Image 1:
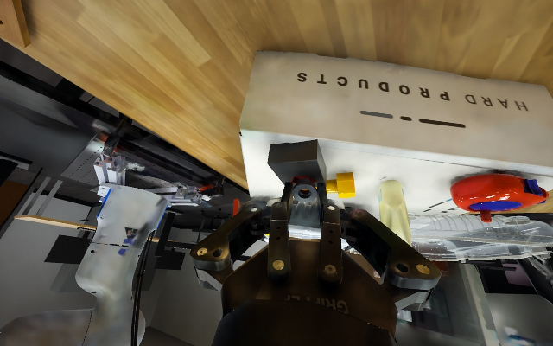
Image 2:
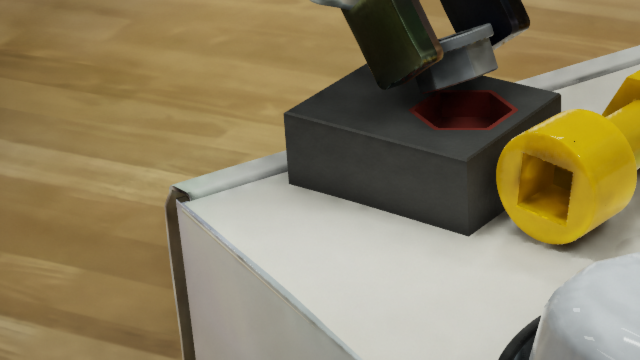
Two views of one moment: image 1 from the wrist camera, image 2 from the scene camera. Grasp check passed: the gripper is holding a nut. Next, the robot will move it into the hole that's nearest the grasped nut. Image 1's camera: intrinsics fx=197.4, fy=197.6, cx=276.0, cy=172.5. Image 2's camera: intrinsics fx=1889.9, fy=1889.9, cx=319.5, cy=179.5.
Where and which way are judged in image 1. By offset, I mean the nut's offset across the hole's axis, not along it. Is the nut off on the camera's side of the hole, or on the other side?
the camera's side
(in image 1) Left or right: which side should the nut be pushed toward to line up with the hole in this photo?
left
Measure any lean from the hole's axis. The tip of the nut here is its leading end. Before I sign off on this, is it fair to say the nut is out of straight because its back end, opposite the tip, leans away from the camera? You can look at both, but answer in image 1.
No
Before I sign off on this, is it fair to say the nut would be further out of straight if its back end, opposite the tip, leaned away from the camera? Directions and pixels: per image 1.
No
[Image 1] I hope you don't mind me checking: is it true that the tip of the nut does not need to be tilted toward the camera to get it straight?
No
